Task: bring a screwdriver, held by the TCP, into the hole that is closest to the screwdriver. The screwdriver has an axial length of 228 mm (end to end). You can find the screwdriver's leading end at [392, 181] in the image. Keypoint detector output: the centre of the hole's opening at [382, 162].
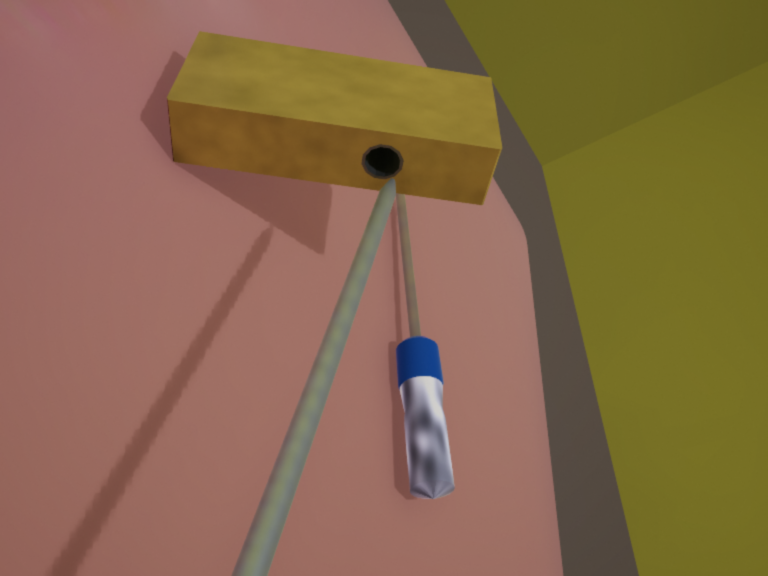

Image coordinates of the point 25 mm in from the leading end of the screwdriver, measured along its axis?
[374, 229]

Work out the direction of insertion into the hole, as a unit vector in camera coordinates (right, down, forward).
[0.03, -0.73, 0.69]

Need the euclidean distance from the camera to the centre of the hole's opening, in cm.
17.2 cm

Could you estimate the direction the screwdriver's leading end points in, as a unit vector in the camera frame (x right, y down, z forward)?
[0.17, -0.57, 0.81]

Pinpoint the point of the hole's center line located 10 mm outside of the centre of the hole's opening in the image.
[381, 186]

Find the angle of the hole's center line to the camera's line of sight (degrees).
36

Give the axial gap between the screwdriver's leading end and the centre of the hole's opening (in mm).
3.9

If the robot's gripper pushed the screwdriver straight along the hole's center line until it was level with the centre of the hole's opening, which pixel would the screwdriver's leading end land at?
[392, 171]

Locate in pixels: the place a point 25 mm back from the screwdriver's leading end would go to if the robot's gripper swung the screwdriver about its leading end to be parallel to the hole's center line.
[389, 247]

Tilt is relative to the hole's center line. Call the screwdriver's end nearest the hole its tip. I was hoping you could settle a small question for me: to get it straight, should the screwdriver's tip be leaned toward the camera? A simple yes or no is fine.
Yes

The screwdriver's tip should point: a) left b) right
a

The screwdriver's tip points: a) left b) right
b

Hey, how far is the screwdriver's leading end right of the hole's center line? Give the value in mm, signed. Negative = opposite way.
2.7

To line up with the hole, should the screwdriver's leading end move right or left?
left

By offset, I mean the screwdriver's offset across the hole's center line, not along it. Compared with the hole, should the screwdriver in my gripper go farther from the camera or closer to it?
It should go closer to the camera.

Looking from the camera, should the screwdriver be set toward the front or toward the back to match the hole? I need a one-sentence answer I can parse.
It should be set toward the front.
